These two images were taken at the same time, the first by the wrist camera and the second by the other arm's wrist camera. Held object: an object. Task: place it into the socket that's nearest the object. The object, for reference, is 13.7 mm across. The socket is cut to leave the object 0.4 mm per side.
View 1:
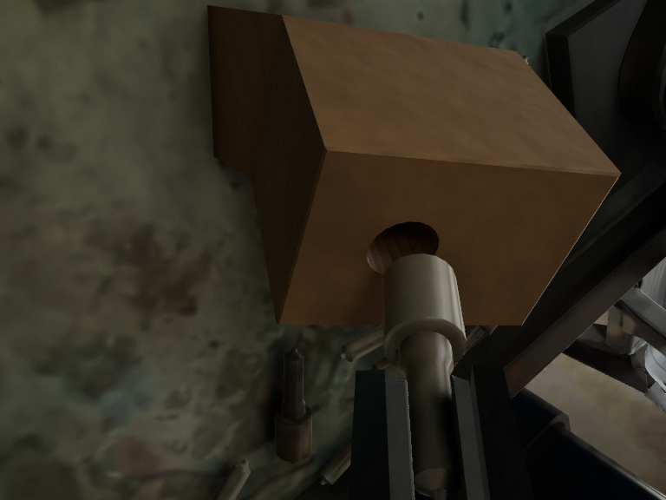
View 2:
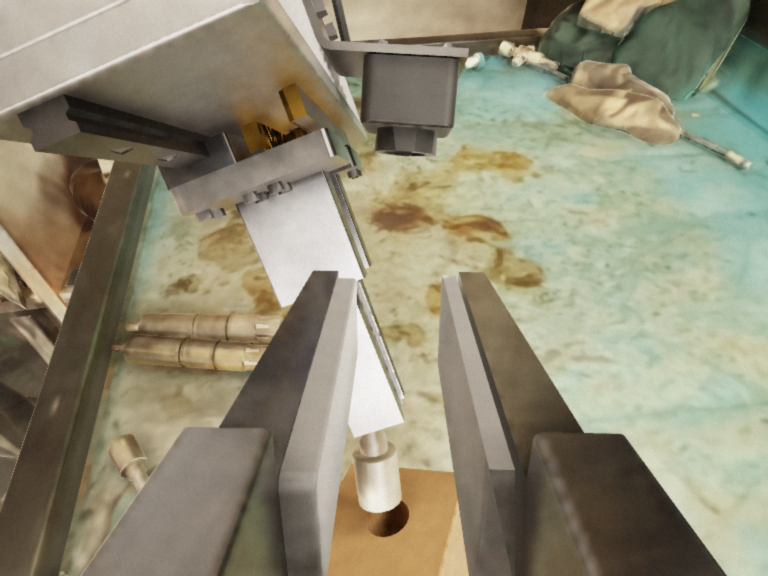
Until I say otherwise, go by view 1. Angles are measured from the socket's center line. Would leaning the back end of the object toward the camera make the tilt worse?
Yes
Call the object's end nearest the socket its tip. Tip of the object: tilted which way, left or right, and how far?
10.7° to the right
